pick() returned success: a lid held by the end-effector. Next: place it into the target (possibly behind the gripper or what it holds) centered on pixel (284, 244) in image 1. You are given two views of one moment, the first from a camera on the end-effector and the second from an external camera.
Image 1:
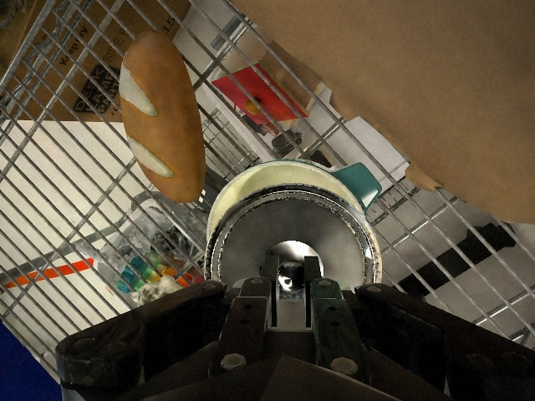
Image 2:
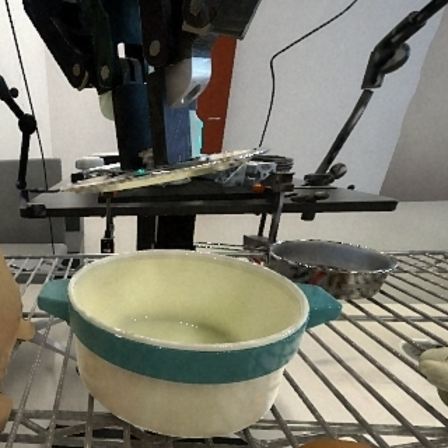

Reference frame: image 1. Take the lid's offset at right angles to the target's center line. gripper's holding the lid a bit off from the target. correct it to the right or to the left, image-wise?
to the left
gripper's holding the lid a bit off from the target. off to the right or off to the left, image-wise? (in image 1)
to the right
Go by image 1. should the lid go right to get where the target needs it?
no
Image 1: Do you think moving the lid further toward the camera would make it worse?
Yes
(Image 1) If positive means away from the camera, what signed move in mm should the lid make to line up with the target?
+11.2 mm
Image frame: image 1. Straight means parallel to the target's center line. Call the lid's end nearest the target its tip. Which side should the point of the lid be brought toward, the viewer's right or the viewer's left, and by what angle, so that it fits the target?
The viewer's right, 7.0°
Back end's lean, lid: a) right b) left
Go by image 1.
a
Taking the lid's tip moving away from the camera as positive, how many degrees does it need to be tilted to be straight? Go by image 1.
-6.1°
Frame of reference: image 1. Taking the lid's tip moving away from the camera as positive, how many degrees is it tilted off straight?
6.1°
